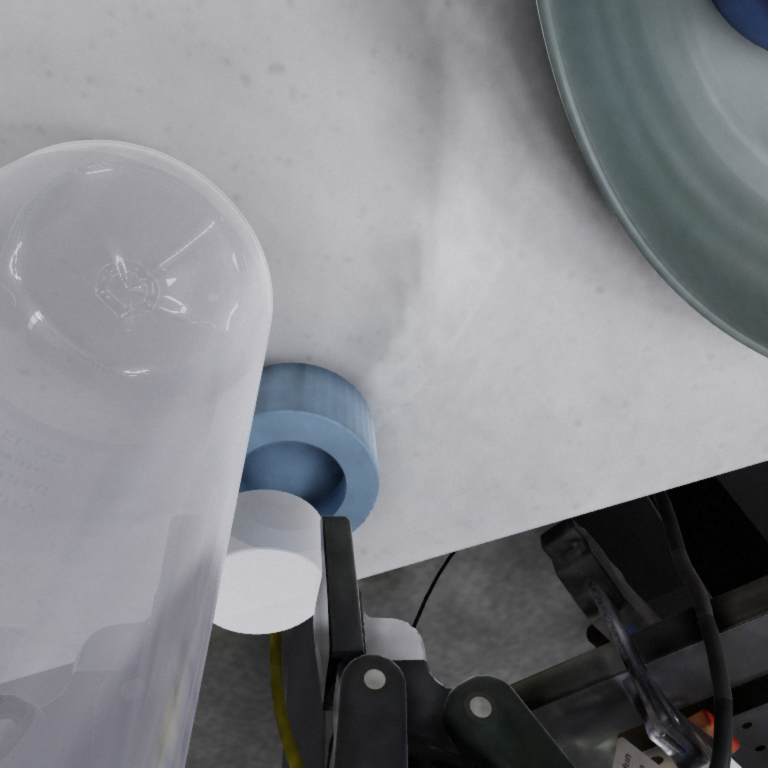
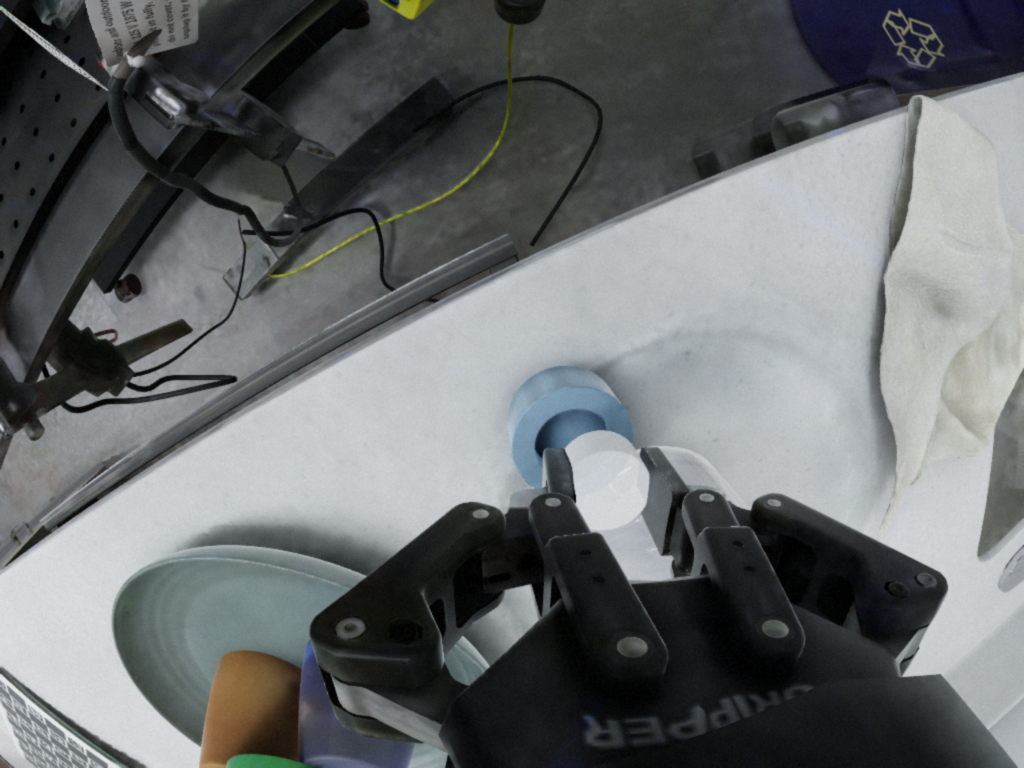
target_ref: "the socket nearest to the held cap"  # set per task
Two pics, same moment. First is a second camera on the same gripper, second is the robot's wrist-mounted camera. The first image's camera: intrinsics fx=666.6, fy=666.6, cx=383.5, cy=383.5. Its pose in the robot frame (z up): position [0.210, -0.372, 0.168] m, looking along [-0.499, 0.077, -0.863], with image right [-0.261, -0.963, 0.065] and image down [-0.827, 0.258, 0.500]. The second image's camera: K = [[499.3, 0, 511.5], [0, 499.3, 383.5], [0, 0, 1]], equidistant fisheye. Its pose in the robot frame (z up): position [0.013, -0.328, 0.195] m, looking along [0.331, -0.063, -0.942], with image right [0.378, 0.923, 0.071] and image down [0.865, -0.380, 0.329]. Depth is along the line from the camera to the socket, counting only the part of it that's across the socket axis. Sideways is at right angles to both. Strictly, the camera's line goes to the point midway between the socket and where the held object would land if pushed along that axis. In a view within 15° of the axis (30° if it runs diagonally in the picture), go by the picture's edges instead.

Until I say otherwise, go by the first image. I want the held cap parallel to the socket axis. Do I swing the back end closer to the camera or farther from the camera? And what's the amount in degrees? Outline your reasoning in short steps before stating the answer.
Leading end at [263, 534]
10 mm back along its center line: [261, 567]
If it were straight, that would be at [259, 564]
The difference has a component of 2.3 px farther from the camera
At about 3.18 px/mm, that's 2.3 / 3.18 = 0.7 mm
Its back end leans asin(0.7 / 10) = 4° that way, so its leading end points closer to the camera
So: Closer, 4°

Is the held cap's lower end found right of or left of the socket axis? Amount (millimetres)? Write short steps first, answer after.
Leading end at [263, 534], socket at [289, 487]
Gap along the axis ≈ 18.9 mm
Pushed straight in, it lands at [269, 485]
Its miss has a component of 20.1 px left
Scale that way ≈ 3.78 px/mm
Offset = 20.1 / 3.78 = 5.3 mm
So: Left, 5.3 mm

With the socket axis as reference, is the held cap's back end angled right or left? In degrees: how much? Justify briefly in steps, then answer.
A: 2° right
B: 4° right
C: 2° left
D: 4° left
Leading end at [263, 534]
10 mm back along its center line: [261, 567]
If it were straight, that would be at [259, 564]
The difference has a component of 3.0 px right
At about 4.41 px/mm, that's 3.0 / 4.41 = 0.7 mm
Its back end leans asin(0.7 / 10) = 4° that way, so its leading end points left
So: B

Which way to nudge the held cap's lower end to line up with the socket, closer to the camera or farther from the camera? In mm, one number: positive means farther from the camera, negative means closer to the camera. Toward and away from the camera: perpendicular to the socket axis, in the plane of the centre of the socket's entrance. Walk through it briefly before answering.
The first image: leading end at [263, 534], socket at [289, 487]
The second image: leading end at [598, 469], socket at [574, 445]
Let g be the gap along the axis, d the offset away from the first image's camera, and s the offset to the right in the first image
s ≈ -5.3 mm
In the first image it looks 11.6 mm out along the axis: 0.63 g + 0.78 d + 0.02 s = 11.6
In the second image it looks 11.2 mm out along the axis: 0.48 g - 0.79 d - 0.37 s = 11.2
Solving: g = 18.9 mm, d = -0.2 mm
So: 0.2

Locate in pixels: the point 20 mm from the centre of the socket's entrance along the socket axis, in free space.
[284, 540]

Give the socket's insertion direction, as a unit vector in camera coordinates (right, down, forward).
[-0.06, -0.50, 0.86]

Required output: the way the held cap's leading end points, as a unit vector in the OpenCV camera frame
[-0.12, -0.57, 0.82]

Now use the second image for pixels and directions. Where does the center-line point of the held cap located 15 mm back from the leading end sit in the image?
[606, 488]

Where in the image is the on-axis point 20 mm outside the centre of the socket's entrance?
[584, 470]

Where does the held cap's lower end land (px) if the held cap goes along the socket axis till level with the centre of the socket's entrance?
[587, 446]

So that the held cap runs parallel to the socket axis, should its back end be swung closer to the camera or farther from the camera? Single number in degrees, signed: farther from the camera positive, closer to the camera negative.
5

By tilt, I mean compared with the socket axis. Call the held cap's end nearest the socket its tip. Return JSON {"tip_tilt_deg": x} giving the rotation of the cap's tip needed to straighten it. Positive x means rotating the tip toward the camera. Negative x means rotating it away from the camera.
{"tip_tilt_deg": 5}
